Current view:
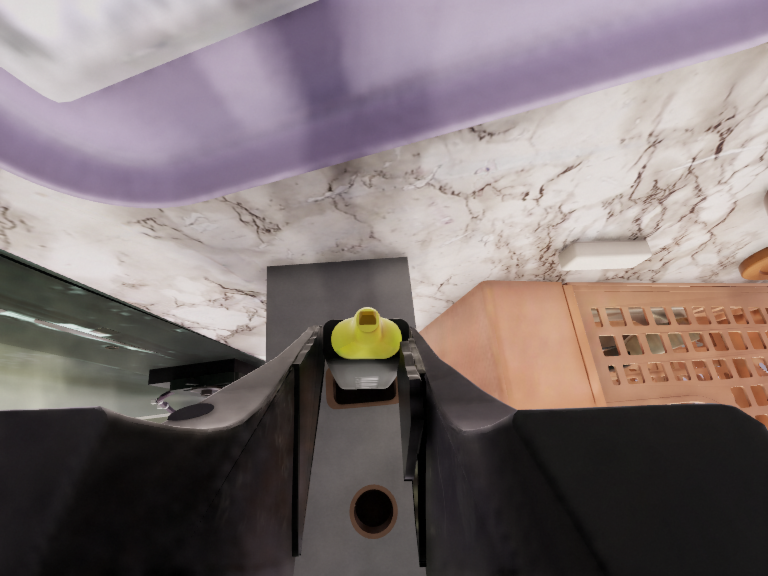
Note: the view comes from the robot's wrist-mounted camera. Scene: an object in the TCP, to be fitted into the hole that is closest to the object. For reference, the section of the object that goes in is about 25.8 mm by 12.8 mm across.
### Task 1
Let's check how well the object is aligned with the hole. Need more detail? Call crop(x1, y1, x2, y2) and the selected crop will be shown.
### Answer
crop(300, 310, 420, 430)
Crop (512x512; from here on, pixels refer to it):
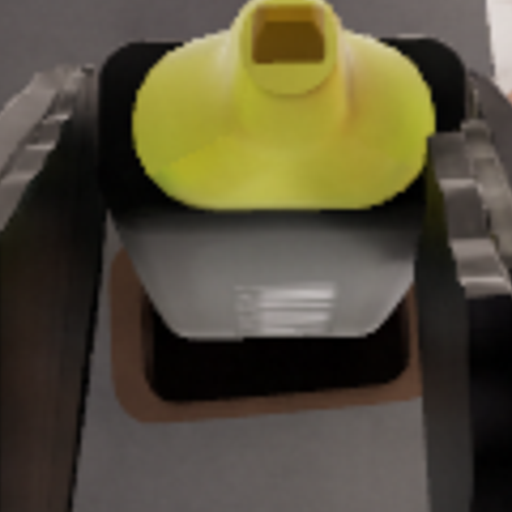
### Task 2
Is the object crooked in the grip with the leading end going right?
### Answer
No
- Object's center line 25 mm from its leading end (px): (277, 243)
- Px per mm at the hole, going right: 8.8
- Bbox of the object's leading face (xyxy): [167, 230, 383, 340]
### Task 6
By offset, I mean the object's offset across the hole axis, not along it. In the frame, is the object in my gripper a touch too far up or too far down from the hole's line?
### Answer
up
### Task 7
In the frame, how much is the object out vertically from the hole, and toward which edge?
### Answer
3 mm, toward the top edge
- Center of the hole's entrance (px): (275, 317)
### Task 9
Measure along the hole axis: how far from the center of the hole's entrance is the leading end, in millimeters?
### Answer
Unclear from nearly end-on: about 0 to 18 mm. A side view would help.
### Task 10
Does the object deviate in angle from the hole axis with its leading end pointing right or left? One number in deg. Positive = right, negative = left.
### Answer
-1
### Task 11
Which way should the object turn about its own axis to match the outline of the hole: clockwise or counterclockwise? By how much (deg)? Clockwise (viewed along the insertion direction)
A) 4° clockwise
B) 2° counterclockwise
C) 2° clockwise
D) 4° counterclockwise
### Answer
D
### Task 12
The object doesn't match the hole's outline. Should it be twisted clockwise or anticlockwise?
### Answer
anticlockwise
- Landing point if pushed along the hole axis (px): (275, 287)
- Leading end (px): (275, 284)
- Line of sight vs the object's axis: 9°
